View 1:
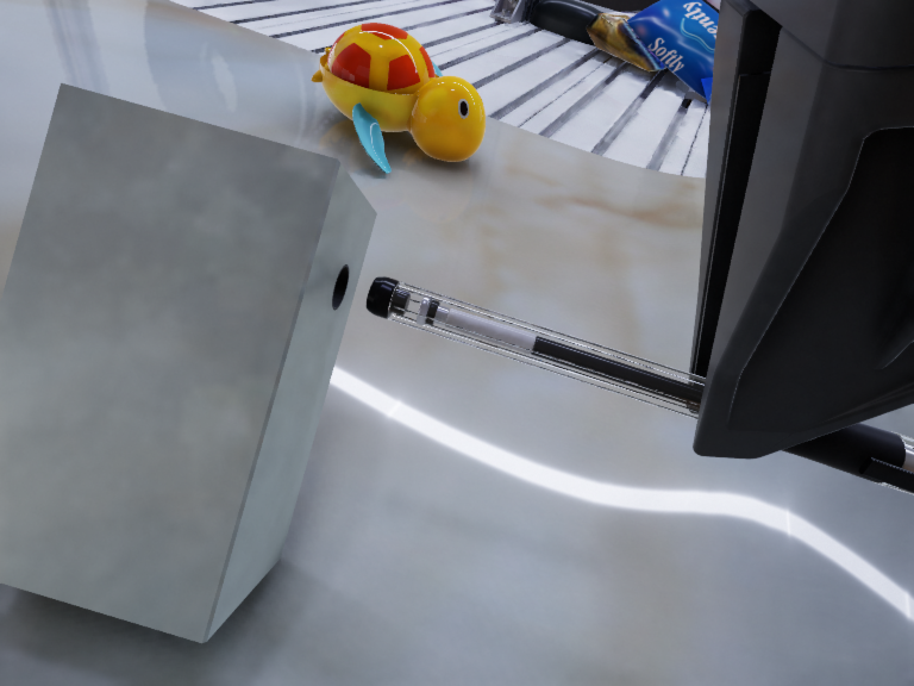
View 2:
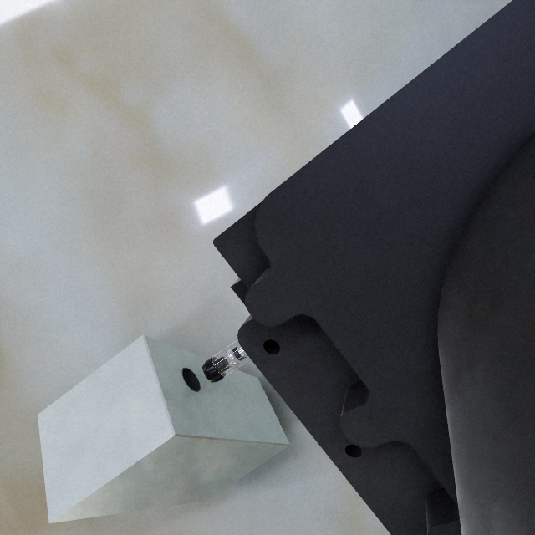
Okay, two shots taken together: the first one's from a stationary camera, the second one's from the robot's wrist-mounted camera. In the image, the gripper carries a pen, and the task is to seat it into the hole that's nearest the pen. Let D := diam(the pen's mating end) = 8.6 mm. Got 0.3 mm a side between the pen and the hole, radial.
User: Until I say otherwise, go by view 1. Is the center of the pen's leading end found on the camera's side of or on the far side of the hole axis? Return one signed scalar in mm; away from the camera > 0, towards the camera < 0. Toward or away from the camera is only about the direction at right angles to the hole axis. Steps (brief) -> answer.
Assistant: View 1: leading end at (371, 293), hole at (340, 287)
View 2: leading end at (208, 374), hole at (191, 379)
Let g be the gap along the axis, d the offset away from view 1's camera, and s the offset downward in view 1
s ≈ -0.6 mm
In view 1 it looks 6.5 mm out along the axis: 0.97 g + 0.25 d = 6.5
In view 2 it looks 1.9 mm across the axis (down is positive): -0.9 d + 0.44 s = 1.9
Solving: g = 7.3 mm, d = -2.4 mm
Answer: -2.4
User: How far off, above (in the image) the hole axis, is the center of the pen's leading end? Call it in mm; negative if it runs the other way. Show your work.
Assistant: Leading end at (371, 293), hole at (340, 287)
Gap along the axis ≈ 7.3 mm
Pushed straight in, it lands at (338, 283)
Its miss has a component of 2.8 px up in the image
Scale that way ≈ 4.64 px/mm
Offset = 2.8 / 4.64 = 0.6 mm
Answer: 0.6
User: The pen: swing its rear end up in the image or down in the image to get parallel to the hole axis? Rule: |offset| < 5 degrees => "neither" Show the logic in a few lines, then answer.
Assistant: Leading end at (371, 293)
50 mm back along its center line: (596, 365)
If it were straight, that would be at (598, 357)
The difference has a component of 8.5 px down in the image
At about 4.76 px/mm, that's 8.5 / 4.76 = 1.8 mm
Its rear end leans asin(1.8 / 50) = 2° that way, so its leading end points up in the image
Answer: neither
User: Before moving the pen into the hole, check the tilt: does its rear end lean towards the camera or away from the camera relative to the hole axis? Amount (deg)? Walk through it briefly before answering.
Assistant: If it were straight, the pen would be seen about 78° from end-on
It's seen about 78° from end-on
Its rear end leans 78 - 78 = 0°
Answer: 0 degrees
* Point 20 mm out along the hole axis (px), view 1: (428, 312)
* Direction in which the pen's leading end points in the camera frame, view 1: [-0.95, -0.31, 0.04]
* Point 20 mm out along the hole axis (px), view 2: (233, 349)
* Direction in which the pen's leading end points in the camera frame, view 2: [-0.81, 0.57, 0.11]
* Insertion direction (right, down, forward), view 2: [-0.79, 0.59, 0.14]
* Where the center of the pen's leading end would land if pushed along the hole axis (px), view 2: (192, 385)
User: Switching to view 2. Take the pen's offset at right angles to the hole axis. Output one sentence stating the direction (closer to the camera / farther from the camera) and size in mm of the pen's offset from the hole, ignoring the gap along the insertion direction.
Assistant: The pen is 1.6 mm closer to the camera.
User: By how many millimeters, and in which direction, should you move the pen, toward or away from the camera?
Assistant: 1.6 mm away from the camera
